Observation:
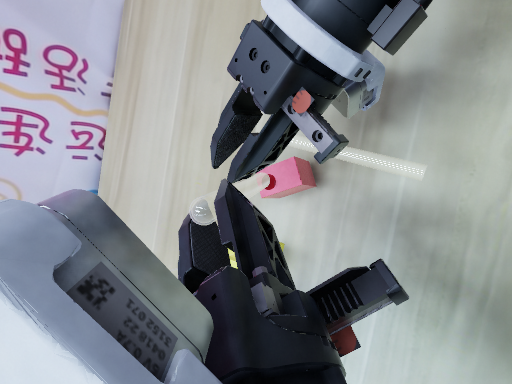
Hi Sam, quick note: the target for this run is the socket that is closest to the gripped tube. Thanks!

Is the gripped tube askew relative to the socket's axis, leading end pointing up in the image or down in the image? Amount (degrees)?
7° up
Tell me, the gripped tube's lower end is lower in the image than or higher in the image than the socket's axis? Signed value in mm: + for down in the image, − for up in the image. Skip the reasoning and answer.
-1
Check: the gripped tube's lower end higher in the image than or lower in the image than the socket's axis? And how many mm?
1 mm higher
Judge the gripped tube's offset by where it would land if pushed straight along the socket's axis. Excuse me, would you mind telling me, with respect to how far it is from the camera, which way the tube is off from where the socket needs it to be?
Too near the camera
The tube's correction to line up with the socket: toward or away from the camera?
Away
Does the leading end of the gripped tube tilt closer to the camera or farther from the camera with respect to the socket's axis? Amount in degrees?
18° farther
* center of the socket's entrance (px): (268, 182)
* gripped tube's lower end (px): (262, 180)
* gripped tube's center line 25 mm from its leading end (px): (256, 183)
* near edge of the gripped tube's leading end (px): (270, 180)
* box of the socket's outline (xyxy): [261, 174, 275, 190]
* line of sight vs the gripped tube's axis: 12°
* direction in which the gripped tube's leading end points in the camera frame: [0.21, -0.14, 0.97]
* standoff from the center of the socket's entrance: 18 mm
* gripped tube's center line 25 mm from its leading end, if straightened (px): (248, 178)
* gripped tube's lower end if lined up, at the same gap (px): (260, 181)
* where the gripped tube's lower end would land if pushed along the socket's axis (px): (270, 181)
